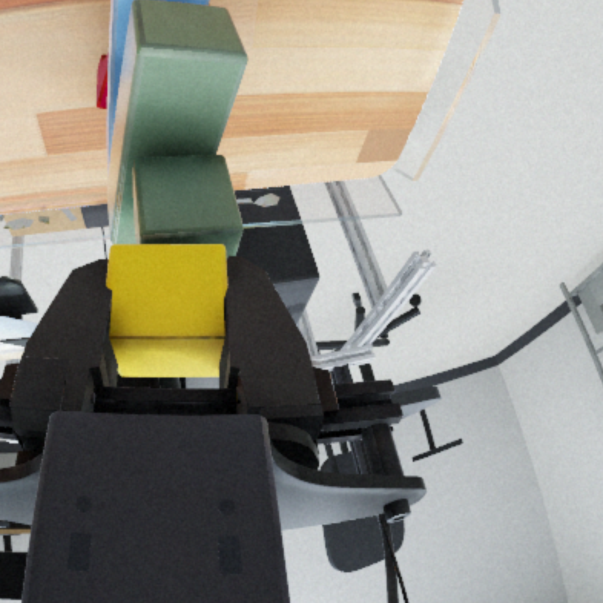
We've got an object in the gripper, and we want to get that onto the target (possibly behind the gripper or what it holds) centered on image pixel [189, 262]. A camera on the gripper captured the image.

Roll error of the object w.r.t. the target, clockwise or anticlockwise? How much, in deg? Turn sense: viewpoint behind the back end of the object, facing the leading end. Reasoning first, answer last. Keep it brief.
Across its leading end, its midline runs from (116, 272) to (223, 271)
Matched to the target, that would run from (116, 269) to (223, 274)
So it's rolled about 5° anticlockwise
Answer: 5° anticlockwise
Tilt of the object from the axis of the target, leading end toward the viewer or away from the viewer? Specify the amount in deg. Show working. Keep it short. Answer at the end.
Leading end at (169, 272)
20 mm back along its center line: (168, 338)
If it were straight, that would be at (179, 337)
The difference has a component of 0.7 px toward the viewer
At about 1.45 px/mm, that's 0.7 / 1.45 = 0.5 mm
Its back end leans asin(0.5 / 20) = 1° that way, so its leading end points away from the viewer
Answer: 1° away
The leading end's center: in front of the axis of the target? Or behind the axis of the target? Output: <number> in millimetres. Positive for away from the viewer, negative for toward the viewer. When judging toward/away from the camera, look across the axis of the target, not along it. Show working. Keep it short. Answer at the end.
Leading end at (169, 272), target at (189, 262)
Gap along the axis ≈ 4.5 mm
Pushed straight on, it lands at (168, 258)
Its miss has a component of 6.7 px toward the viewer
Scale that way ≈ 1.8 px/mm
Offset = 6.7 / 1.8 = 3.7 mm
Answer: -3.7
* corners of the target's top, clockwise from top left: (140, 236), (245, 228), (229, 282), (141, 290)
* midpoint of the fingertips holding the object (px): (169, 287)
